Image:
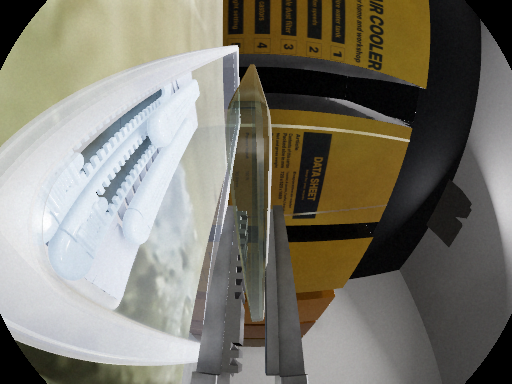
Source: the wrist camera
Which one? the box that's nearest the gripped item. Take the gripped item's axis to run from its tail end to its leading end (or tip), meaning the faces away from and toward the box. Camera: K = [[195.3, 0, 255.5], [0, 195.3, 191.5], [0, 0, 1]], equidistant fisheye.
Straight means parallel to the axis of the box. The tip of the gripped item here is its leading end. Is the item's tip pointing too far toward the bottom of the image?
Yes
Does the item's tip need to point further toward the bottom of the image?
No
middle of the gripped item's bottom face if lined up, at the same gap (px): (248, 126)
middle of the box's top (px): (225, 126)
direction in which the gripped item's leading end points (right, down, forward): [-1.00, 0.02, 0.00]
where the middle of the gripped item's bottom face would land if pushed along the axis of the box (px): (230, 131)
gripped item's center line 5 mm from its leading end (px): (255, 131)
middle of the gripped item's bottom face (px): (249, 131)
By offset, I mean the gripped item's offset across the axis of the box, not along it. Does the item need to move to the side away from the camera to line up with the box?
No
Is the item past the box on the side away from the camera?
Yes
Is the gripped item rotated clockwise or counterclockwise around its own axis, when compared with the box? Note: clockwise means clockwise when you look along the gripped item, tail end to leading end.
clockwise
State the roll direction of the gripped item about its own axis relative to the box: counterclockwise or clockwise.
clockwise
